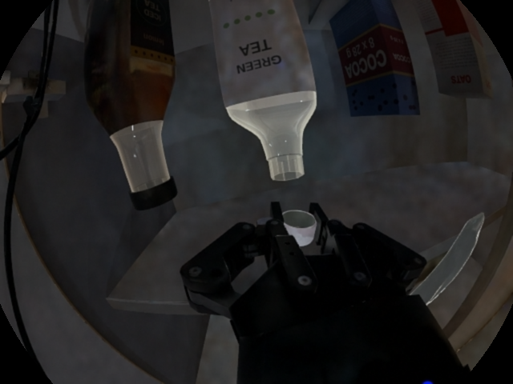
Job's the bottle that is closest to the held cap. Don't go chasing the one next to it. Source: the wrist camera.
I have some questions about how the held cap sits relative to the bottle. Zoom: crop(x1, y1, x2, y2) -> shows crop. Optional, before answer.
crop(250, 130, 360, 240)
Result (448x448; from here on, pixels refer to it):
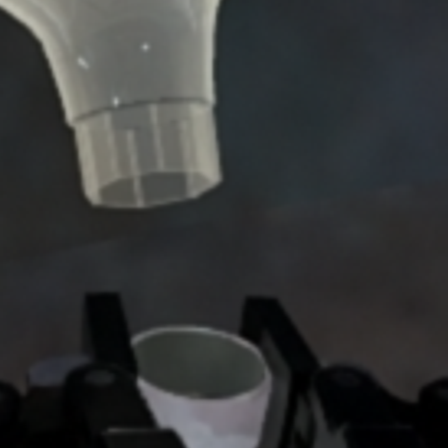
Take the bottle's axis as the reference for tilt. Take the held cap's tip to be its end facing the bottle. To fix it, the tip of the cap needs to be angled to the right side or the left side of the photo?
It needs to be angled to the left side.
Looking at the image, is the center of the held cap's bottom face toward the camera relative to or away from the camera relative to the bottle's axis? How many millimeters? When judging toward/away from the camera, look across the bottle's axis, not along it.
Unclear from this view: probably between 5.0 mm toward and 5.0 mm away. A closer look or another angle would help.
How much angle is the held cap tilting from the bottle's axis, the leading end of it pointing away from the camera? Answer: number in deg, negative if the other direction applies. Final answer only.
-2
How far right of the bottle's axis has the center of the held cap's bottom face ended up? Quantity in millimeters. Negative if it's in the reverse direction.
4.6
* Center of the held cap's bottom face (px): (196, 362)
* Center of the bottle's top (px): (151, 186)
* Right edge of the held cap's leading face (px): (272, 366)
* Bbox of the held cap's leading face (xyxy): [119, 326, 272, 403]
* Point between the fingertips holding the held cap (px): (177, 333)
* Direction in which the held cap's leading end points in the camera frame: [0.03, -0.93, -0.38]
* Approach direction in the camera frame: [-0.17, -0.93, -0.32]
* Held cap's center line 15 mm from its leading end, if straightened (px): (202, 425)
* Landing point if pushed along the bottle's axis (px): (177, 185)
